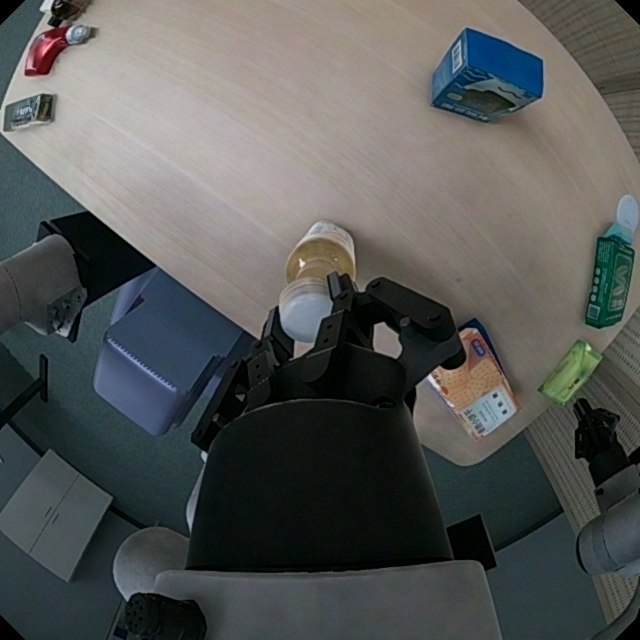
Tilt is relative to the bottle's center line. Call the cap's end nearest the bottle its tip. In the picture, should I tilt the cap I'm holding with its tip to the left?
No
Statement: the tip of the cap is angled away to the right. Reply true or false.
false
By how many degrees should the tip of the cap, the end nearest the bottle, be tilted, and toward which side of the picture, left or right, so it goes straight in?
14° to the right
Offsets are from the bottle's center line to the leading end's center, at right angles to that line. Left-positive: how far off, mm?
2.6 mm
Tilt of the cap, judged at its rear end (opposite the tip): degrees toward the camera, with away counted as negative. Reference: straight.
-12°
